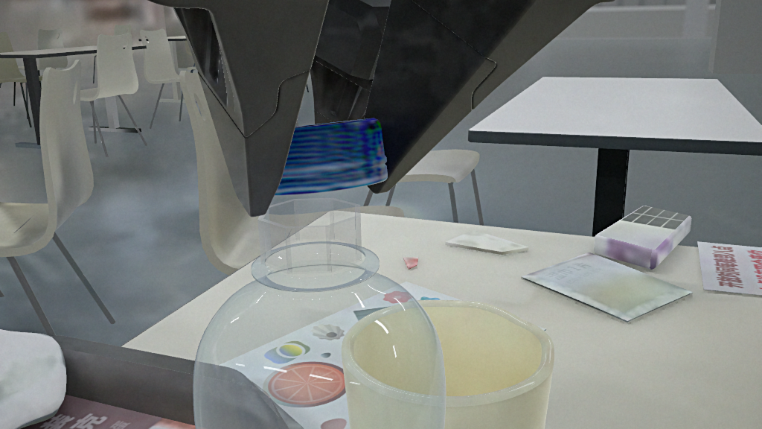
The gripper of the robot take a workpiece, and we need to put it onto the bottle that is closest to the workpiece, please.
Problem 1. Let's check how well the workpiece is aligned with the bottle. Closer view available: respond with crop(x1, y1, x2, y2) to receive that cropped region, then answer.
crop(210, 70, 470, 330)
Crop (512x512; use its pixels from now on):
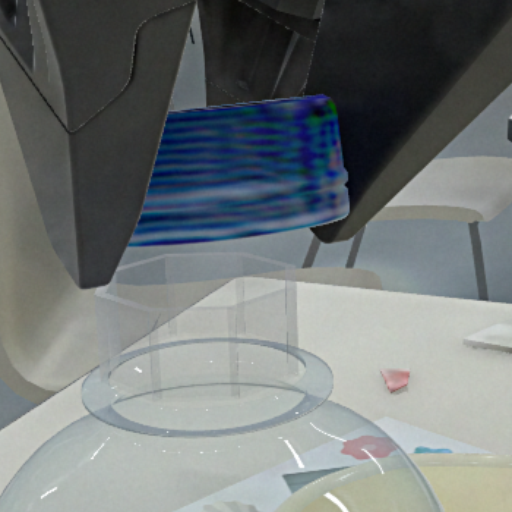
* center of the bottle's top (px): (197, 279)
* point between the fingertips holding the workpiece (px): (194, 252)
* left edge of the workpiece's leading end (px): (101, 242)
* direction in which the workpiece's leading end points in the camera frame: [0.11, 0.98, 0.14]
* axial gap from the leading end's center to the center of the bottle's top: 7 mm
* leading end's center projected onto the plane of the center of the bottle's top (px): (228, 278)
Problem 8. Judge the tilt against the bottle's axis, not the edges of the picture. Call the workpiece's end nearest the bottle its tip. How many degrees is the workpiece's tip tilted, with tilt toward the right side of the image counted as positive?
4.2°
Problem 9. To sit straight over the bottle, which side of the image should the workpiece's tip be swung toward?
Left
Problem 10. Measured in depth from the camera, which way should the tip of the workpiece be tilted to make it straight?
Away from the camera
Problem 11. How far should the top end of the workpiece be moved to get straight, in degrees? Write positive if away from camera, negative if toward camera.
-9.4°
